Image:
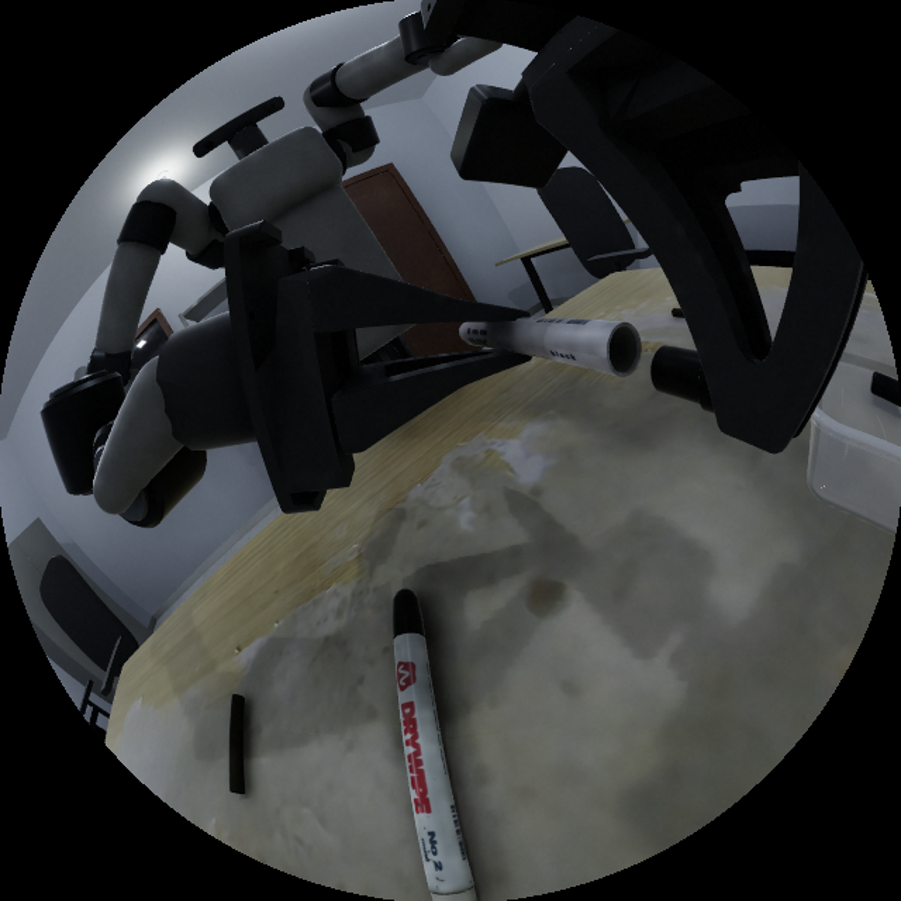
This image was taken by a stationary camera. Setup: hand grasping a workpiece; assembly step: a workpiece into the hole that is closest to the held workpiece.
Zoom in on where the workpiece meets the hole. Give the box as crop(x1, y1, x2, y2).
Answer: crop(590, 300, 740, 450)
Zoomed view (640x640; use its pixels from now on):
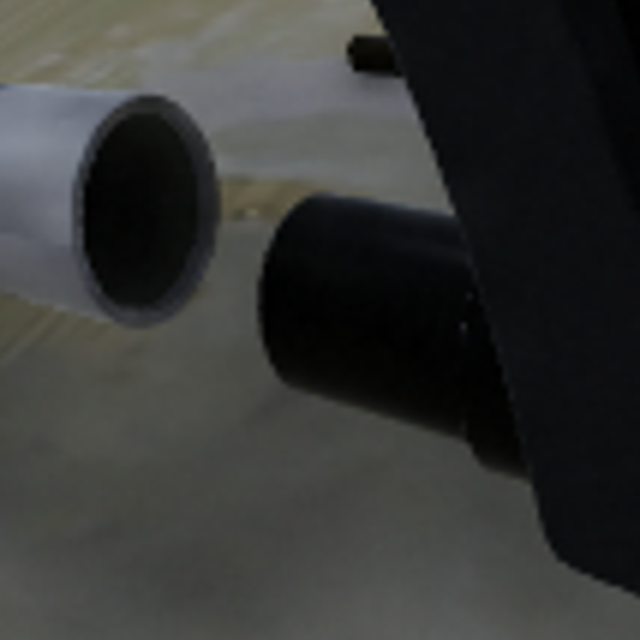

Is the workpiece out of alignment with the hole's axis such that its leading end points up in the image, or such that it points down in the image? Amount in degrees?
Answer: down, 2°

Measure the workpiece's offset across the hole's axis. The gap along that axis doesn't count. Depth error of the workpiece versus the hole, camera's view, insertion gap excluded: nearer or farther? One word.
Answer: farther

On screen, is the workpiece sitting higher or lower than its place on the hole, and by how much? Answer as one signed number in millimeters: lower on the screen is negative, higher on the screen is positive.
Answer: -2.6 mm

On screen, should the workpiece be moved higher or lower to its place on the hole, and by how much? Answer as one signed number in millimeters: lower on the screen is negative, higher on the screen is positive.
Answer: +2.6 mm

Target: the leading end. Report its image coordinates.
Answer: (310, 292)

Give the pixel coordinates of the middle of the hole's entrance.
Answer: (151, 213)

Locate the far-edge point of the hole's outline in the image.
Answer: (211, 226)

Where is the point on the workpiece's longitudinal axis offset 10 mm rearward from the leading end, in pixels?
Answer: (453, 325)

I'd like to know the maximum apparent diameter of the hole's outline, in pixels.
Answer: 202 px

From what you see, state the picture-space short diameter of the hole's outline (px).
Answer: 128 px

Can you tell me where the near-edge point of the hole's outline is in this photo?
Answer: (83, 199)

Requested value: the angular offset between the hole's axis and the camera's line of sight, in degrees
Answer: 50°

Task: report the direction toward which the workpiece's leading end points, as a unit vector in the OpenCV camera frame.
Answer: [-0.30, -0.34, 0.89]

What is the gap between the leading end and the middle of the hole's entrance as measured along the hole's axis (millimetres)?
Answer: 8.5 mm

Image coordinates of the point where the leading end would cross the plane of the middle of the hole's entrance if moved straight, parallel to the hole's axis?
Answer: (202, 266)

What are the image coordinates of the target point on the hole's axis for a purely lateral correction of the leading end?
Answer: (263, 235)
